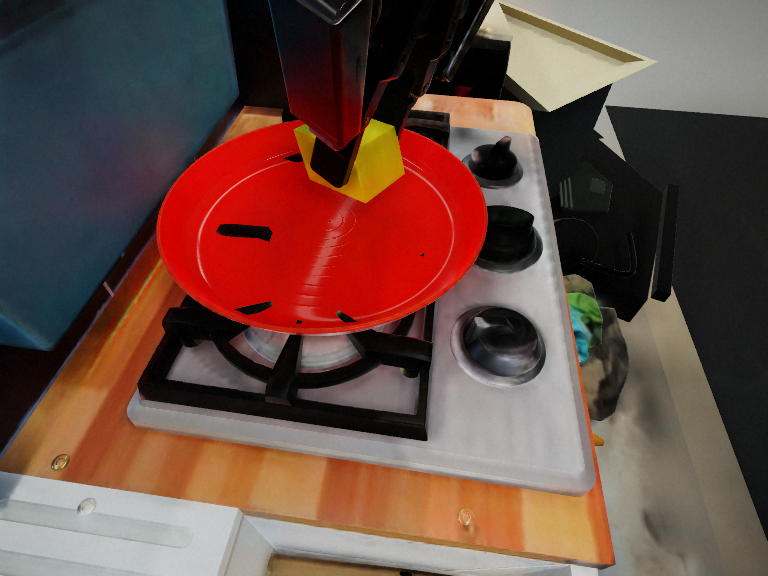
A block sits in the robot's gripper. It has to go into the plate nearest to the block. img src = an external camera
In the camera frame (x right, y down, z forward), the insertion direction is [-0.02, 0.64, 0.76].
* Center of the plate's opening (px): (326, 199)
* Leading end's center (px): (357, 176)
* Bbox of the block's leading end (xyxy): [308, 153, 405, 204]
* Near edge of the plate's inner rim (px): (330, 328)
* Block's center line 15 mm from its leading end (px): (358, 152)
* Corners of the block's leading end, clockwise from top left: (308, 179), (351, 153), (405, 173), (365, 204)
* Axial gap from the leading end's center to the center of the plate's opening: 9 mm
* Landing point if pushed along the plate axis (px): (358, 188)

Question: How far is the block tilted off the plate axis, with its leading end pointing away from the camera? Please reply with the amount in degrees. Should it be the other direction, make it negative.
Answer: -5

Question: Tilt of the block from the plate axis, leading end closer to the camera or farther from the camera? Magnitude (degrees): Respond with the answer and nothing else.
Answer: Closer, 5°

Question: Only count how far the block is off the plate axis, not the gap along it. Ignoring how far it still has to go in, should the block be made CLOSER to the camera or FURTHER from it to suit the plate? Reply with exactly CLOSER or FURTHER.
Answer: CLOSER

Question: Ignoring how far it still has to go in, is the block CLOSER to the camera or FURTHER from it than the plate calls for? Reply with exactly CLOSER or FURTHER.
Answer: FURTHER

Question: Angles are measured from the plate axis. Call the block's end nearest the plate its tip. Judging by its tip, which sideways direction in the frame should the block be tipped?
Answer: Right

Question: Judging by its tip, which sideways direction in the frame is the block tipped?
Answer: Left

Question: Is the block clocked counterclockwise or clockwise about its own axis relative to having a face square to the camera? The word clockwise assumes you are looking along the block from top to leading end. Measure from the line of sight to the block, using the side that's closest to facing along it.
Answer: Clockwise

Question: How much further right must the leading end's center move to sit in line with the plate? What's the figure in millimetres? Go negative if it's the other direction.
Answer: -19

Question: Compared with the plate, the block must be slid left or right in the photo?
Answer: Left

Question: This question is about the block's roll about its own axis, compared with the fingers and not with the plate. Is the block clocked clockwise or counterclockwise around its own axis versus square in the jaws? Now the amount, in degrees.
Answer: Clockwise, 1°
